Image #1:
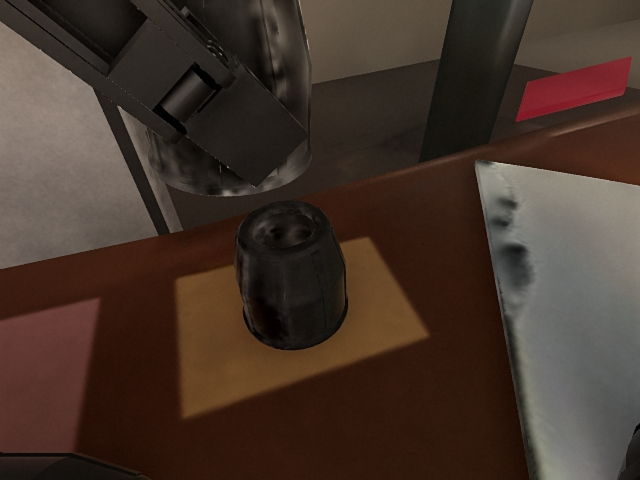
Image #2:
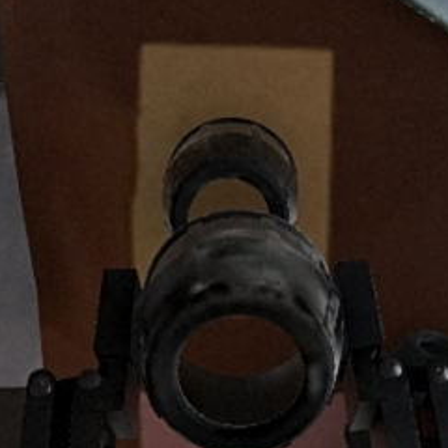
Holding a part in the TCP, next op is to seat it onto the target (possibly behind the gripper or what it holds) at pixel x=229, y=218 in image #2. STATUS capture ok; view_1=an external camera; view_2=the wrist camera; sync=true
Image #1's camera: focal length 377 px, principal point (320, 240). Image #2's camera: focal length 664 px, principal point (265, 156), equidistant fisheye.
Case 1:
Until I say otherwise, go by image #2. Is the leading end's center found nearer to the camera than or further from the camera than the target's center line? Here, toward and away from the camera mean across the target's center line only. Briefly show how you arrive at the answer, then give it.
Image #2: leading end at (238, 302), target at (229, 218)
Image #1: leading end at (233, 154), target at (283, 225)
Let g be the gap along the axis, d the offset away from image #2's camera, and s the offset to the right in image #2
s ≈ 3.1 mm
In image #2 it looks 20.5 mm out along the axis: 0.28 g + 0.96 d - 0.03 s = 20.5
In image #1 it looks 23.0 mm out along the axis: 0.79 g - 0.07 d - 0.61 s = 23.0
Solving: g = 32.6 mm, d = 12.0 mm
So: further
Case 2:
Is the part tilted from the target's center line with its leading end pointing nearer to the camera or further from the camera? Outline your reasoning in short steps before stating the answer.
If it were straight, the part would be seen about 24° from end-on
It's seen about 17° from end-on
Its back end leans 24 - 17 = 7° nearer to the camera, so its leading end points further from the camera
So: further
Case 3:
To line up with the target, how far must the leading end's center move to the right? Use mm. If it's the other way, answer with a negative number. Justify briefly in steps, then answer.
Leading end at (238, 302), target at (229, 218)
Gap along the axis ≈ 32.7 mm
Pushed straight on, it lands at (238, 257)
Its miss has a component of 10.8 px to the right
Scale that way ≈ 3.46 px/mm
Offset = 10.8 / 3.46 = 3.1 mm
So: -3.1
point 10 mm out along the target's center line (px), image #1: (280, 202)
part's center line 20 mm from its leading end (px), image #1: (226, 85)
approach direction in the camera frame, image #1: [0.06, 0.75, 0.65]
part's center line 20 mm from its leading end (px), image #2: (239, 329)
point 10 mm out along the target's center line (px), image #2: (228, 228)
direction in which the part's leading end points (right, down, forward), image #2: [-0.04, -0.08, 1.00]
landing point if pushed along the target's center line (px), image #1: (252, 237)
